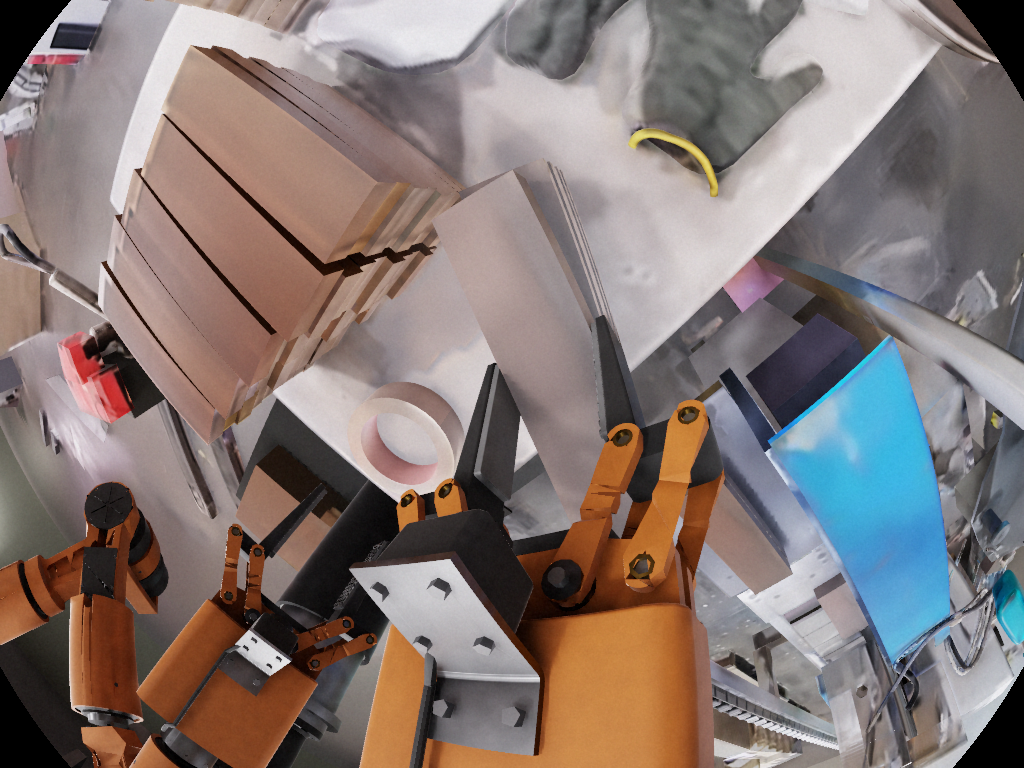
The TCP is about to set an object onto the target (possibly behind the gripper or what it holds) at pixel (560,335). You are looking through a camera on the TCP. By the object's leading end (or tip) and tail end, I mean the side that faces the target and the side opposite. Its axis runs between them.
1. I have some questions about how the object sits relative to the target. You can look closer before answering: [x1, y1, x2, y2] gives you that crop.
[310, 30, 850, 570]
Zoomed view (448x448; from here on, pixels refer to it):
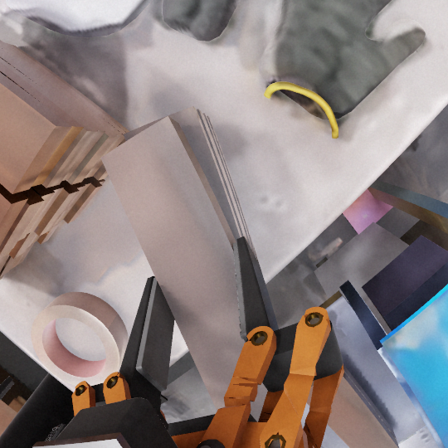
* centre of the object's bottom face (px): (209, 277)
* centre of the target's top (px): (207, 253)
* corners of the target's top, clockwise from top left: (122, 134), (193, 105), (275, 358), (214, 371)
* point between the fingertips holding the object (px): (202, 271)
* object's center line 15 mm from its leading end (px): (202, 283)
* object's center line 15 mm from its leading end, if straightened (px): (207, 288)
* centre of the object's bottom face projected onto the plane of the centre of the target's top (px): (212, 264)

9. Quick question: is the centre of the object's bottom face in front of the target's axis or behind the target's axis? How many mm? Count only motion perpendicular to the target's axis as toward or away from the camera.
behind, 6 mm

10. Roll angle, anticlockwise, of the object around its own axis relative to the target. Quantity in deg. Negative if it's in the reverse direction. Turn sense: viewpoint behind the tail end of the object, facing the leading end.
8

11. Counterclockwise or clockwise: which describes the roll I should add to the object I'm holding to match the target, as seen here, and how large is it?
Clockwise, 8°.

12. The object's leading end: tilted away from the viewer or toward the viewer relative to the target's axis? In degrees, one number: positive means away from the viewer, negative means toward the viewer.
8

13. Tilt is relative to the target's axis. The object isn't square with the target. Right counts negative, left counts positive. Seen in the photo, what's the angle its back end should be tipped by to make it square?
-11°

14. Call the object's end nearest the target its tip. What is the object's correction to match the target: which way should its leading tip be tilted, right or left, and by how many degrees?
Left, 11 degrees
